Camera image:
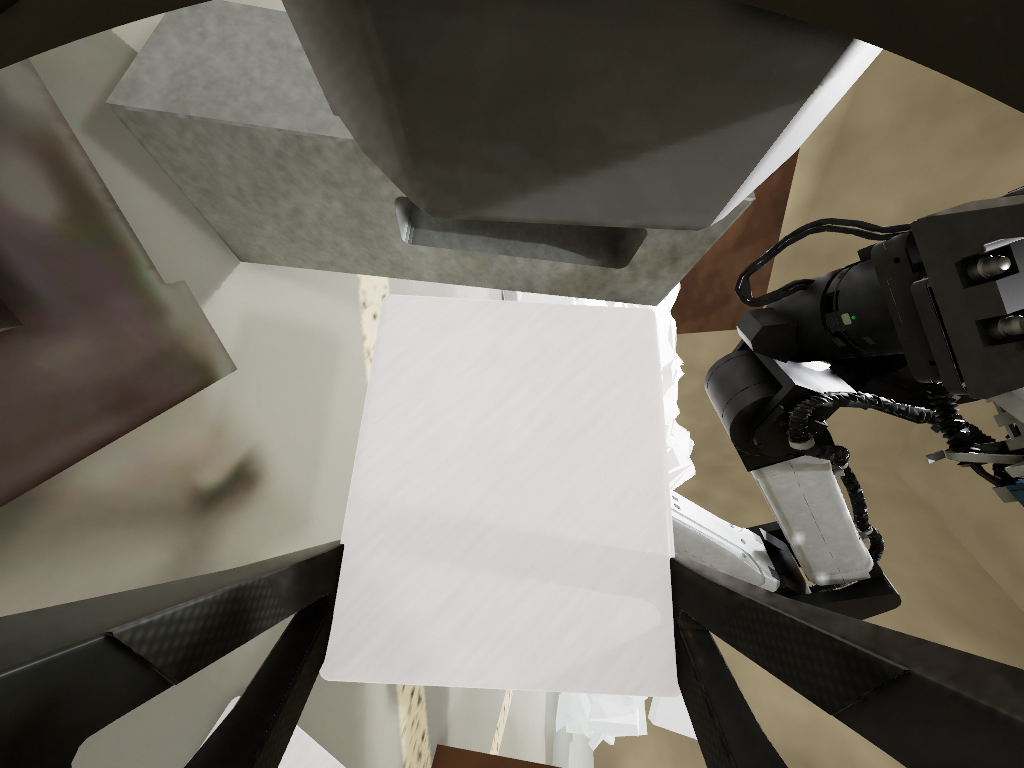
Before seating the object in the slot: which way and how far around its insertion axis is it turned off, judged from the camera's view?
counterclockwise 6°

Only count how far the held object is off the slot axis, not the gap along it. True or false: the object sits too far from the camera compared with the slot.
False

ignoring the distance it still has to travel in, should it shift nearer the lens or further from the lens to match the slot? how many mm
further from the lens, 2.2 mm

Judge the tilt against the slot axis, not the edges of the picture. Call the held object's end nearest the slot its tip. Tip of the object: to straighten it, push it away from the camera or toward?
Away

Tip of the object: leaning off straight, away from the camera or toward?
Toward
